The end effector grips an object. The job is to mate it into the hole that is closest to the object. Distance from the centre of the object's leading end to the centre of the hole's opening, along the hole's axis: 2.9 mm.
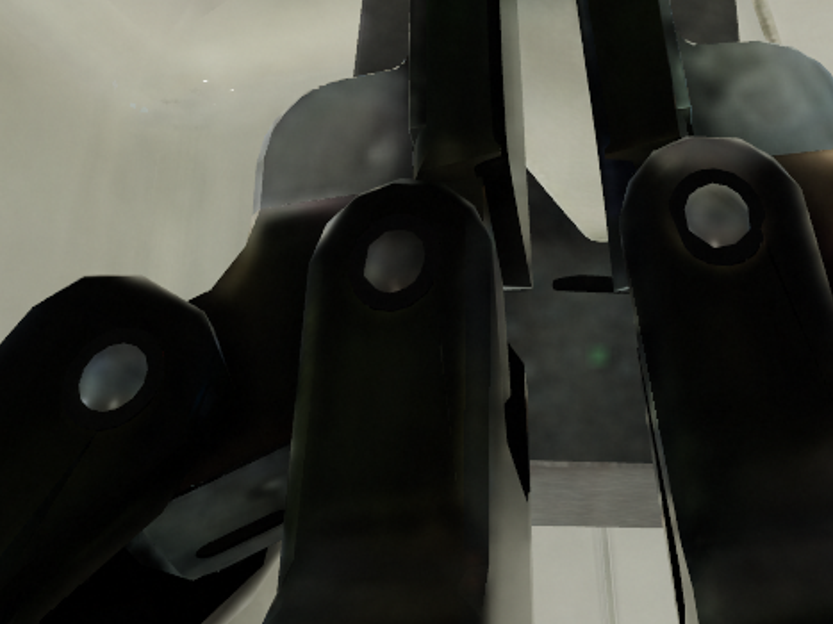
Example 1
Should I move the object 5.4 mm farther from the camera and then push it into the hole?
No. That move goes the wrong way. Swing the object's back end 10° right and 4° farther from the camera, pivoting on its leading end. Move the object 5.4 mm closer to the camera. Then guide it straight in.

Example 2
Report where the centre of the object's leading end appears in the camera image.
(605, 240)

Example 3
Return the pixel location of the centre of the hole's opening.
(592, 283)

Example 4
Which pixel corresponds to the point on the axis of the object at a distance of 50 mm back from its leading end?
(575, 62)

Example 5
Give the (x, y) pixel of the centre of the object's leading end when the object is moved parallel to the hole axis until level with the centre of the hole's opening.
(602, 248)

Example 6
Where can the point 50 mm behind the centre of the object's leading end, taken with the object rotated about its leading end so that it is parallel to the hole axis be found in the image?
(661, 55)

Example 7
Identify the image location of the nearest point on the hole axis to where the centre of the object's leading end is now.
(594, 275)
